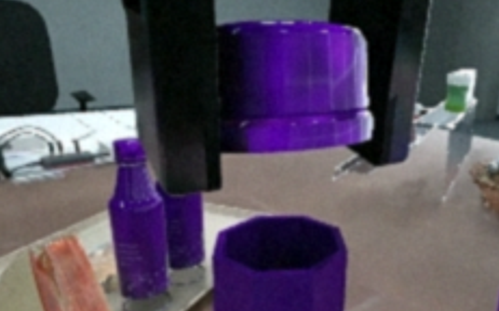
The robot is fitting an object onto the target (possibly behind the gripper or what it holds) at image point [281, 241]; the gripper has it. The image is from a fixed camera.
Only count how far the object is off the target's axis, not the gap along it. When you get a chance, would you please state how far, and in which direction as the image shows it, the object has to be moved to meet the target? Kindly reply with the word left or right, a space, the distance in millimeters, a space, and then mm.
left 1 mm

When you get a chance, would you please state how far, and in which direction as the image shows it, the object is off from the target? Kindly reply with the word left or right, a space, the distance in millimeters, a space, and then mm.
right 1 mm

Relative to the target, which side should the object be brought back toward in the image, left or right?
Left

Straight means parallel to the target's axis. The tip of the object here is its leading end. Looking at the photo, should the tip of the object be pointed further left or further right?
It should be pointed further left.

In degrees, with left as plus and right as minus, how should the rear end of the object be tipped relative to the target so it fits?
-5°

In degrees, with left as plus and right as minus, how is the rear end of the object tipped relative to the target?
+5°

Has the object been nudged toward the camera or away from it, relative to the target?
Away from it

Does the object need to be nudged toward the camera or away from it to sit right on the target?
Toward it

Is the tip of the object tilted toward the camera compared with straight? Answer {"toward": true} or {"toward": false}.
{"toward": true}

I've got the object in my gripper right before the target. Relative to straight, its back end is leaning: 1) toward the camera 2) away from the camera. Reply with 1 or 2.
2

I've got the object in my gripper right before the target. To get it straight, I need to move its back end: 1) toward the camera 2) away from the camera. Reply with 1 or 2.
1
